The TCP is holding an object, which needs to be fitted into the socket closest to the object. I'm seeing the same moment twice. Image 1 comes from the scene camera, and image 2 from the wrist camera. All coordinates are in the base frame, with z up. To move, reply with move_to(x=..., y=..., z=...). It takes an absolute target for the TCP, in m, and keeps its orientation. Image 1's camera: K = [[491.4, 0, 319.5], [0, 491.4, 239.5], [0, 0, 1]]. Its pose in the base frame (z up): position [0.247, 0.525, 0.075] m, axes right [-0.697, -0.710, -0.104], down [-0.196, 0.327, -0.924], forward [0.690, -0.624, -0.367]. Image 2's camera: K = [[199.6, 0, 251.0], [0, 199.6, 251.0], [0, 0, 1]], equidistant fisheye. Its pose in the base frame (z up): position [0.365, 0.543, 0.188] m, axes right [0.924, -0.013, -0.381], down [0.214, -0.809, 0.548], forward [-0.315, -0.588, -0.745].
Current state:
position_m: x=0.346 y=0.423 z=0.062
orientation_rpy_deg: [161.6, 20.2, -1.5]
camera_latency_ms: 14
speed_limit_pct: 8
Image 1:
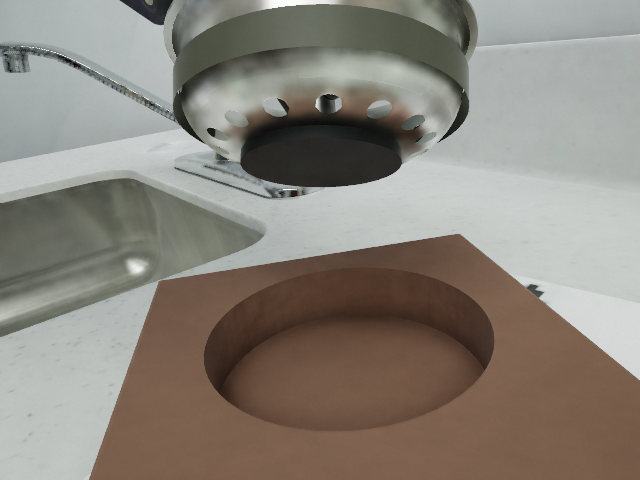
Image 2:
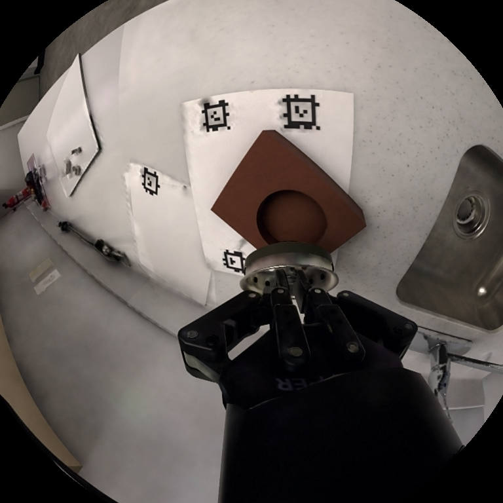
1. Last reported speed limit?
8%
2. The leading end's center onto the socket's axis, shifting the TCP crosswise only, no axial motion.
move_to(x=0.338, y=0.428, z=0.062)
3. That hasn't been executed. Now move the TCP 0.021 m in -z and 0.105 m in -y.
move_to(x=0.346, y=0.318, z=0.041)
